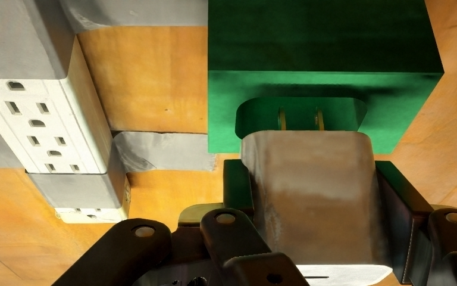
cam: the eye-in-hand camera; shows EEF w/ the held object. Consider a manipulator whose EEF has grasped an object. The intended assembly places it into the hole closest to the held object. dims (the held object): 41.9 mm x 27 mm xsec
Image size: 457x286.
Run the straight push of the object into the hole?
No. Move the object 10 mm away from the viewer. Then push it straight in.
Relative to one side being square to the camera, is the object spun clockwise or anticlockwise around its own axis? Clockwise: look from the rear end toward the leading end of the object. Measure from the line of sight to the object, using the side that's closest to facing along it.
clockwise
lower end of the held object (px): [298, 108]
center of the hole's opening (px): [299, 121]
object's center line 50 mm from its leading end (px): [312, 251]
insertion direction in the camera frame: [-0.01, -0.87, 0.49]
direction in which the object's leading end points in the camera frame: [-0.01, -0.88, 0.48]
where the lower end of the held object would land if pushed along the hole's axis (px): [298, 106]
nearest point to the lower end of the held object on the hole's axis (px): [299, 124]
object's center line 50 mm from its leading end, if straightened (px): [312, 250]
